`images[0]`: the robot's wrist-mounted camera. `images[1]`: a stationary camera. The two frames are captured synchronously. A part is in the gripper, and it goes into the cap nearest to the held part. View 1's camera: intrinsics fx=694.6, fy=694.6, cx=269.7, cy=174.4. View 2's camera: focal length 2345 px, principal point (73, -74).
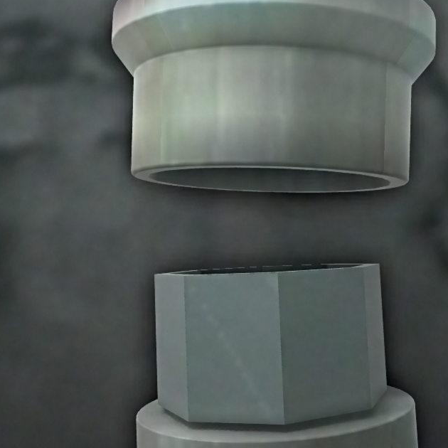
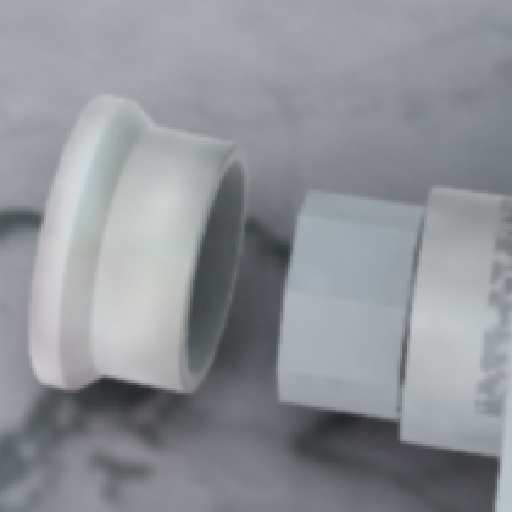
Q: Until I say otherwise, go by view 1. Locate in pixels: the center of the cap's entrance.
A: (270, 181)
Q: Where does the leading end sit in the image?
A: (268, 268)
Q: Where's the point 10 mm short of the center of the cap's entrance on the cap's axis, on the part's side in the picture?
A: (267, 277)
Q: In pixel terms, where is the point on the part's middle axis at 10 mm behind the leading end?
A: (272, 364)
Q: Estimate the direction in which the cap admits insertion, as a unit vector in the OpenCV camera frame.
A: [0.03, -0.99, 0.10]
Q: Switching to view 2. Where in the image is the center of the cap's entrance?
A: (216, 268)
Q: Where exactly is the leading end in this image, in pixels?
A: (294, 294)
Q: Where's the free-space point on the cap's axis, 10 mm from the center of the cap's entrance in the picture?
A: (301, 286)
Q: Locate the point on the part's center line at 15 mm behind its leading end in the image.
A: (426, 314)
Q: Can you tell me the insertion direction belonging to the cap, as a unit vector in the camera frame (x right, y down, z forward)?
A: [-0.95, -0.17, 0.26]
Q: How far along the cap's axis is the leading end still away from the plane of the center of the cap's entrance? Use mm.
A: 9 mm
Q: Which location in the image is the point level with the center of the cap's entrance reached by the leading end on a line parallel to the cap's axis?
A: (216, 278)
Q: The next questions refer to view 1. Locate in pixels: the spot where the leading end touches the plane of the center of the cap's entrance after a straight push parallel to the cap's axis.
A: (270, 182)
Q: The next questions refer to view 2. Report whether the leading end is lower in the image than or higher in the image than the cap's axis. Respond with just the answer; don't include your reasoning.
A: lower
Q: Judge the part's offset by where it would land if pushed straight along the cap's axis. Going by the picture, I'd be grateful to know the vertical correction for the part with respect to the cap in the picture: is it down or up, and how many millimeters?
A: Up, 1 mm
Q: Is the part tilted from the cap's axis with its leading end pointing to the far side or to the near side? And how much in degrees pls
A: 2.9° to the near side
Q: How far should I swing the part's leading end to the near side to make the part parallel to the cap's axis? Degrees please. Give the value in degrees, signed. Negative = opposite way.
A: -2.9
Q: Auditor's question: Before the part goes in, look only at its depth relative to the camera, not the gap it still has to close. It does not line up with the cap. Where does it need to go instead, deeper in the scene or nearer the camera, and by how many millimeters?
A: Nearer the camera, 1 mm
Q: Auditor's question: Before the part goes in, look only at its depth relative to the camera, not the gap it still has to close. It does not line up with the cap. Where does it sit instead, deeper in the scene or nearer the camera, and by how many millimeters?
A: Deeper in the scene, 1 mm
